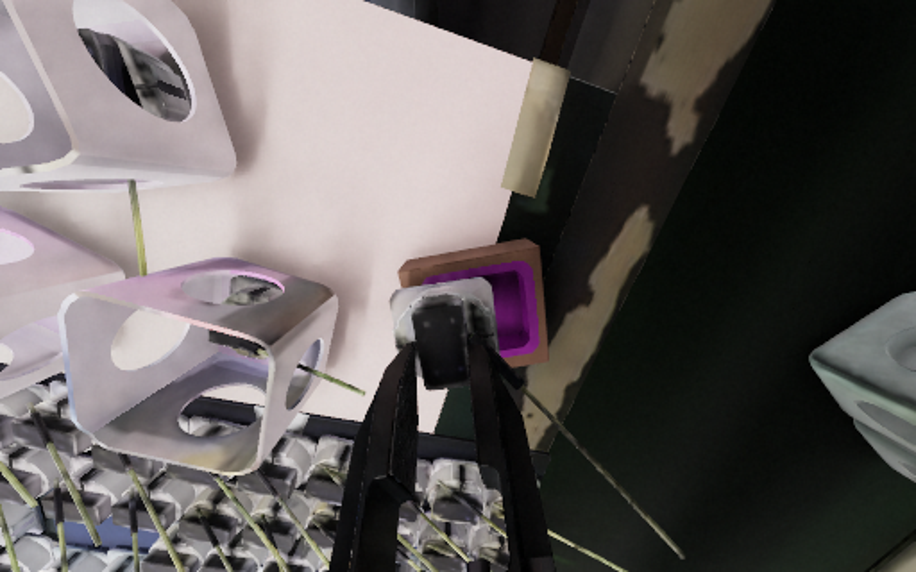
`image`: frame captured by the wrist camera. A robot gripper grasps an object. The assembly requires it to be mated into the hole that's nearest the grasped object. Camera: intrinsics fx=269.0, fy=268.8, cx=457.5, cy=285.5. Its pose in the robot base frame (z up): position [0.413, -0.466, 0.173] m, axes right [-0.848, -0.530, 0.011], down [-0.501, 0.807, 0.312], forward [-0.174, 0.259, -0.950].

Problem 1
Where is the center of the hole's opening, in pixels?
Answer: x=482, y=316

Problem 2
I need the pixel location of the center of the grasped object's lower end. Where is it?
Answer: x=446, y=327

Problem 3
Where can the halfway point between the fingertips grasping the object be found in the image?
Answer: x=442, y=333

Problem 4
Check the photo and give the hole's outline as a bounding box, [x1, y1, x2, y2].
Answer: [428, 268, 531, 359]

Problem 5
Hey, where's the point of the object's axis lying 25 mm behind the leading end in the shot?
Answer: x=443, y=348

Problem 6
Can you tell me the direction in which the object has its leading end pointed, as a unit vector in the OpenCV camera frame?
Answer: [0.00, -0.20, 0.98]

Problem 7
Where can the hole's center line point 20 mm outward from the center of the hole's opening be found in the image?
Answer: x=486, y=333

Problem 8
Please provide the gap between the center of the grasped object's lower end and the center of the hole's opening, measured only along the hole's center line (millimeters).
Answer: 17.3

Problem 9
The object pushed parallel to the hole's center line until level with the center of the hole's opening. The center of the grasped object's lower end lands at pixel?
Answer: x=447, y=313

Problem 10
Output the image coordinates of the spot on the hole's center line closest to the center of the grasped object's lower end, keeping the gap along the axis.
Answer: x=485, y=330

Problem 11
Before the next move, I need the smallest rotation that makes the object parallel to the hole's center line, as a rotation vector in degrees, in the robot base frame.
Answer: [-5, -4, 0]

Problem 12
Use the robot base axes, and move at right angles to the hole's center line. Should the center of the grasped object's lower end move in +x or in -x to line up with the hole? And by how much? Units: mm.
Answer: 18.3 mm -x

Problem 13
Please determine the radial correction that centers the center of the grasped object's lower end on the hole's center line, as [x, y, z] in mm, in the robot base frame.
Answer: [-18.3, -9.1, 0.0]

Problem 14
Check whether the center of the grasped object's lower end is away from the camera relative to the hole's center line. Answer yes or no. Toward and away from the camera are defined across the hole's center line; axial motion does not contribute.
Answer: No

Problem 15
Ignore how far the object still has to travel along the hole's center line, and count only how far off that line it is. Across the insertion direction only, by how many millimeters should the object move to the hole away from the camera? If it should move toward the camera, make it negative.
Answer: +3.7 mm

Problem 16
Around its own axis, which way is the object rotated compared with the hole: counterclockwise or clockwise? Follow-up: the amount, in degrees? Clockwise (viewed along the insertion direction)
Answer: 2° clockwise

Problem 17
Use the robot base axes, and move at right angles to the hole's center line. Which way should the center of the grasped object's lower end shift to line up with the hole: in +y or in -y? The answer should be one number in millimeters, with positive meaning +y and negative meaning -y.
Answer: -9.1

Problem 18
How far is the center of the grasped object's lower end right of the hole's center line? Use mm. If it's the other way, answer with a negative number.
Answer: -20.1

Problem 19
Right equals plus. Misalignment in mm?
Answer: -20.1 mm

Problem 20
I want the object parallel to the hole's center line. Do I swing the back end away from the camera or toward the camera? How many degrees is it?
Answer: 7° away
